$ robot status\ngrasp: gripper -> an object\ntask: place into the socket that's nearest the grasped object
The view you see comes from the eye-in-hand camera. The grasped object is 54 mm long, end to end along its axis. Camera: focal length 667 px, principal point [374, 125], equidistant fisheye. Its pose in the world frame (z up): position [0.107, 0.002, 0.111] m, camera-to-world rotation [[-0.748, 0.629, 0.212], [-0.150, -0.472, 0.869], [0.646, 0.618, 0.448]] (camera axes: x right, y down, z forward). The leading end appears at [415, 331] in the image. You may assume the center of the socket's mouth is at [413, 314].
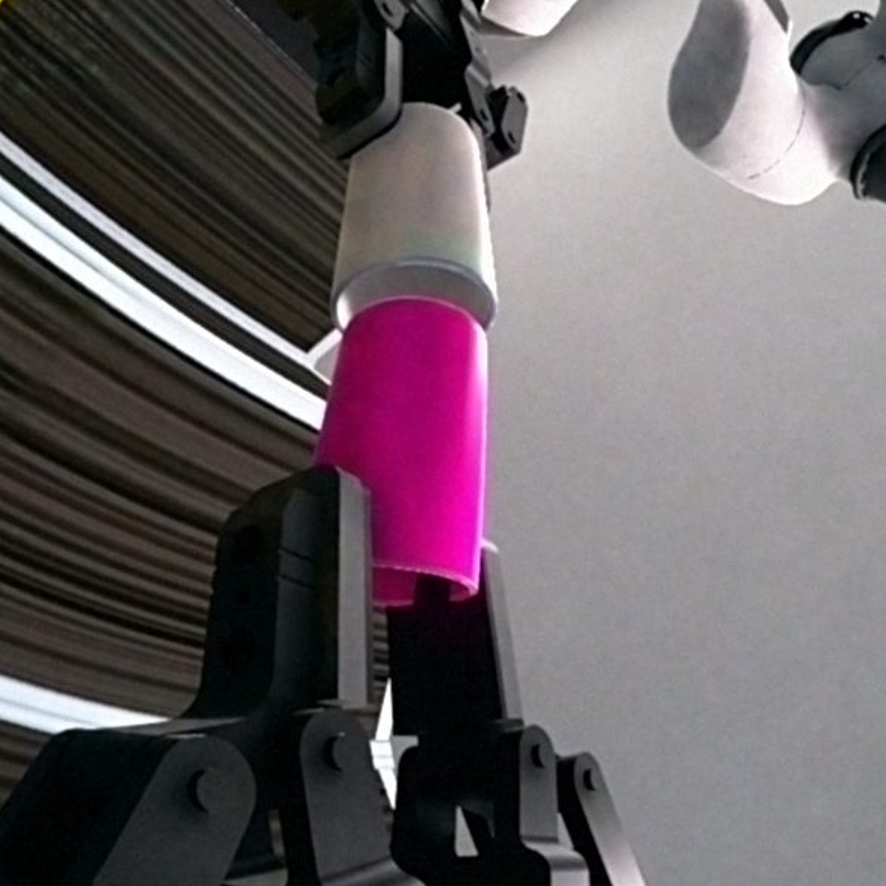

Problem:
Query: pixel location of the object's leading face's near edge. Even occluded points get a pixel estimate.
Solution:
[415, 291]

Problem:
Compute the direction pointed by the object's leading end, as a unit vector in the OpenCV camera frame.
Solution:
[0.11, -0.60, 0.79]

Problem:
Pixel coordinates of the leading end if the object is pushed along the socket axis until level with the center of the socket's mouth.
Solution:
[415, 310]

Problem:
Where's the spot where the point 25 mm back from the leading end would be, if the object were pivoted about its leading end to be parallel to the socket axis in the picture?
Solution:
[415, 438]

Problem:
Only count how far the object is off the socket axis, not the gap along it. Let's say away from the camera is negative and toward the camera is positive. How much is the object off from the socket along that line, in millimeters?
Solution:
+2 mm

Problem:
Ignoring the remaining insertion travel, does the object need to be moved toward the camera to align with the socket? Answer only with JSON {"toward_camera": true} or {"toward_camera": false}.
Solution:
{"toward_camera": false}

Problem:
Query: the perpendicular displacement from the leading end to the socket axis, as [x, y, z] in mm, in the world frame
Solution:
[1.2, 0.3, 1.0]

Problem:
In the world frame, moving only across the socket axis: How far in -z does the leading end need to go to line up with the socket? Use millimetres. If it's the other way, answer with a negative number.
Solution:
-1

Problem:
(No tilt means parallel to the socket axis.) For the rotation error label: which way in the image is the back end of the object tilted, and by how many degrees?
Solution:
Left, 4.4°

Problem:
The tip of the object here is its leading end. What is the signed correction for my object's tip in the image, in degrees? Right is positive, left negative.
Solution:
-4.4°

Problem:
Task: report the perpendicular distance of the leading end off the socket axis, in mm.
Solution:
2
